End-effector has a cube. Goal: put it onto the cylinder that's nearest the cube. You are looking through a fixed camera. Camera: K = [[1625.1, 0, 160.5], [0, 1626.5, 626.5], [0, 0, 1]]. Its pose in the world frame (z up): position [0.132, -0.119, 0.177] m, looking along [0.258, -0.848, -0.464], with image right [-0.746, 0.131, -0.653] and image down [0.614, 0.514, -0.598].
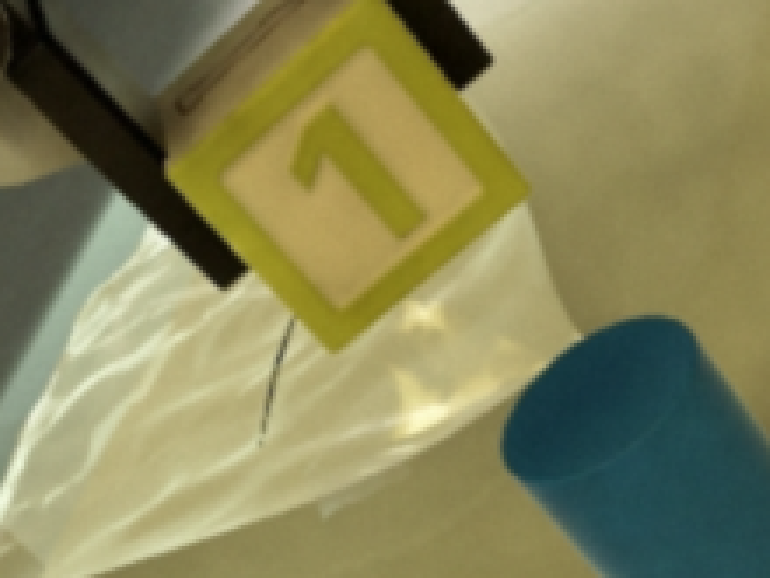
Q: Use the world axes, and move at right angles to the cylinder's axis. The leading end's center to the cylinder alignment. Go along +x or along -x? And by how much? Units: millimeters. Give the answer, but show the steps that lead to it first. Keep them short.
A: Move right ≈ 5.3 mm, along [-1.00, 0.02, 0.00]
Move farther from the camera ≈ -2.0 mm, along [-0.02, -1.00, 0.00]
x: 5.3 × -1.0 + -2.0 × -0.02 = -5.3 mm
Answer: 5.3 mm -x
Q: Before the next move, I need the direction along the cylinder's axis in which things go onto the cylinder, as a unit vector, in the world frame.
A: [0.00, 0.00, -1.00]
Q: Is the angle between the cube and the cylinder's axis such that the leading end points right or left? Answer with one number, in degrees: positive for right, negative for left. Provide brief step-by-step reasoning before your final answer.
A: Leading end at x=407, y=235
30 mm back along its center line: x=249, y=49
If it were straight, that would be at x=253, y=48
The difference has a component of 4.0 px left
At about 9.07 px/mm, that's 4.0 / 9.07 = 0.4 mm
Its top leans asin(0.4 / 30) = 1° that way, so its leading end points right
Answer: 1
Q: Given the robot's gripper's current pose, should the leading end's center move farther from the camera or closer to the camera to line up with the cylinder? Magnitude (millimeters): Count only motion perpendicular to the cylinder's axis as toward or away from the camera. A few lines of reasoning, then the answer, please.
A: Leading end at x=407, y=235, cylinder at x=593, y=396
Gap along the axis ≈ 33.6 mm
Pushed straight on, it lands at x=555, y=416
Its miss has a component of 8.1 px farther from the camera
Scale that way ≈ 4.02 px/mm
Offset = 8.1 / 4.02 = 2.0 mm
Answer: 2.0 mm closer
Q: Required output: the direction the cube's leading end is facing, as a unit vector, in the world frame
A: [-0.01, 0.03, -1.00]
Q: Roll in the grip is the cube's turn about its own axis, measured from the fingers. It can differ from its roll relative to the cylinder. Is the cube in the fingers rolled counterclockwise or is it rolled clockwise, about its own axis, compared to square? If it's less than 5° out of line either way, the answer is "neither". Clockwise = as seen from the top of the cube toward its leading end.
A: neither
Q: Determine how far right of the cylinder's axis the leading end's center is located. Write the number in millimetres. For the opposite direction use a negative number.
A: -5.3
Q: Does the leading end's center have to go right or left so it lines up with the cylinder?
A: Right
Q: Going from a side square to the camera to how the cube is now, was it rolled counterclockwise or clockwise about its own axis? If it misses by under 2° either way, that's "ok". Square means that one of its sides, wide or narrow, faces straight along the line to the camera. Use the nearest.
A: Clockwise
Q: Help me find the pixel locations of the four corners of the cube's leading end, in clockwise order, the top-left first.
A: x=297, y=271, x=473, y=119, x=537, y=192, x=334, y=361
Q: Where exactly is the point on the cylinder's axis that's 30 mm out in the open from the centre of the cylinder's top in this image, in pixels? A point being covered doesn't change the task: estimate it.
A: x=462, y=232
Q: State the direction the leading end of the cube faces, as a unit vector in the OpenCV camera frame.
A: [0.67, 0.60, 0.44]
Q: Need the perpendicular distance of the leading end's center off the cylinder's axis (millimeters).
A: 5.7
